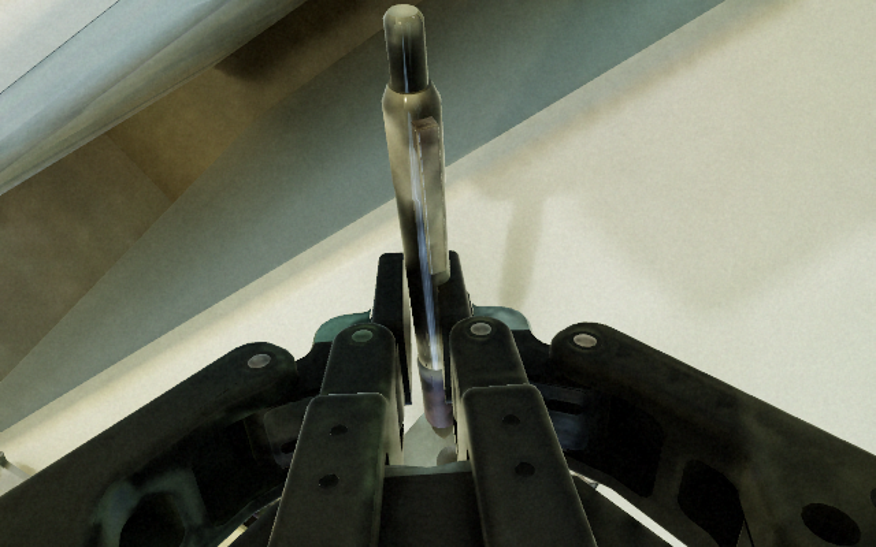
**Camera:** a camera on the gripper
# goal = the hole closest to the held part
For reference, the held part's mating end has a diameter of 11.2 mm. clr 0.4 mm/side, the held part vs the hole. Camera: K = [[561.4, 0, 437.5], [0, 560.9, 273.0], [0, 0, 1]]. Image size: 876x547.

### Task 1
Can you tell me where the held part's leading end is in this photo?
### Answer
(443, 435)
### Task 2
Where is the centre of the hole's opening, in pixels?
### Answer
(452, 460)
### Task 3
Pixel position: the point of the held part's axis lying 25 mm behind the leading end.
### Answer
(440, 398)
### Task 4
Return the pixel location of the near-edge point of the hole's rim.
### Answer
(456, 476)
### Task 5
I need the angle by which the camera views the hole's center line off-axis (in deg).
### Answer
23.7
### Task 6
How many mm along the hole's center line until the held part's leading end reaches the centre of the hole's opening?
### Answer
17.9 mm
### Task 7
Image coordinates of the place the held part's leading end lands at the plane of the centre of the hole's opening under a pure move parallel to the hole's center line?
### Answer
(449, 457)
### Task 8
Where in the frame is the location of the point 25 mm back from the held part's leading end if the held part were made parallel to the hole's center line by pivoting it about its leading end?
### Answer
(434, 399)
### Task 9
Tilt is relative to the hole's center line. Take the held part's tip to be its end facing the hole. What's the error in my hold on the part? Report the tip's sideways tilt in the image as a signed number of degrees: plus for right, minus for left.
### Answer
-4.6°
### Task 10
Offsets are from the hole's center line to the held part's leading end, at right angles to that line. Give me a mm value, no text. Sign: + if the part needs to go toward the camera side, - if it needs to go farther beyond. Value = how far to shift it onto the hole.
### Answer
1.7
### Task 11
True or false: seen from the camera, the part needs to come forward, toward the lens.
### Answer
True
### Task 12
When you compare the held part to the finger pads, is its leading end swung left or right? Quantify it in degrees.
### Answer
1.2° right
